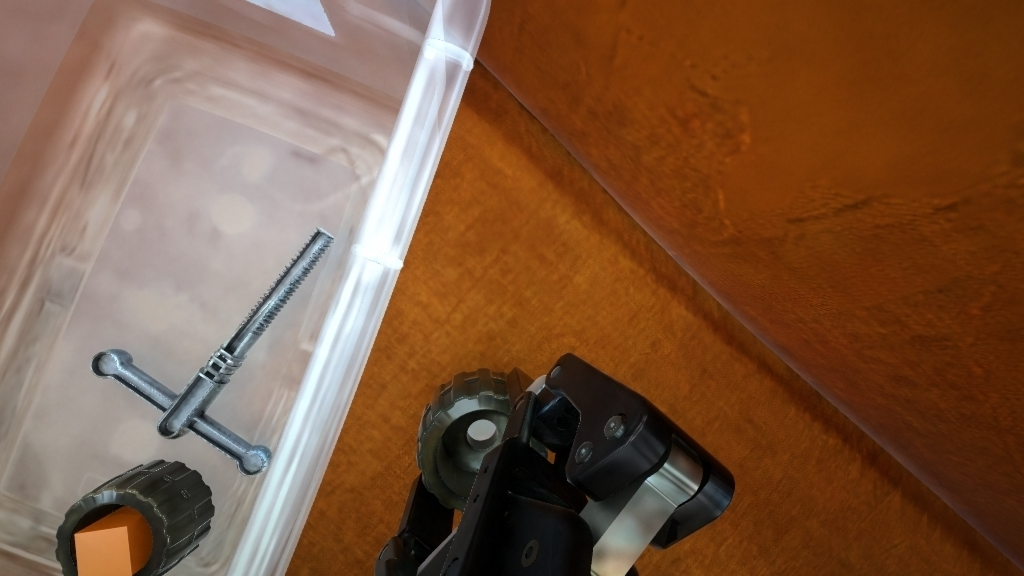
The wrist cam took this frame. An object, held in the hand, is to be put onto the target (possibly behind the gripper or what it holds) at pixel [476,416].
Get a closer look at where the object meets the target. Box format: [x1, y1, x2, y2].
[400, 320, 580, 500]
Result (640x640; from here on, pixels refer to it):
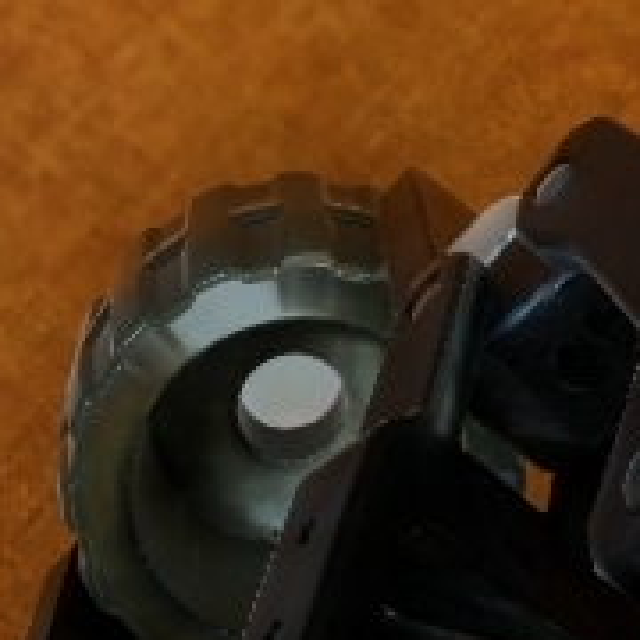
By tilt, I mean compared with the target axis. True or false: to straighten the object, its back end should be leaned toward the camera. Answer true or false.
true
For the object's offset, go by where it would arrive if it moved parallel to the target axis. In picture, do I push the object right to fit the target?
No
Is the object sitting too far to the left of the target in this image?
No
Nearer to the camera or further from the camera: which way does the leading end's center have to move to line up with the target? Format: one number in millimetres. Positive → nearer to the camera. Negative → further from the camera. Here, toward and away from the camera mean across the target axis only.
2
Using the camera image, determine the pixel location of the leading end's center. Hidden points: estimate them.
(289, 375)
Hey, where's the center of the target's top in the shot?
(271, 344)
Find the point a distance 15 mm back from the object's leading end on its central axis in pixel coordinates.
(294, 425)
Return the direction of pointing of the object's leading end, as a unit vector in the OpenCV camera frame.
[-0.12, -0.09, 0.99]
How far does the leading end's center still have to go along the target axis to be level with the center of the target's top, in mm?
5 mm
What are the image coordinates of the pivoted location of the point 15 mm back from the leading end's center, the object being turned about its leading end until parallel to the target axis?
(282, 416)
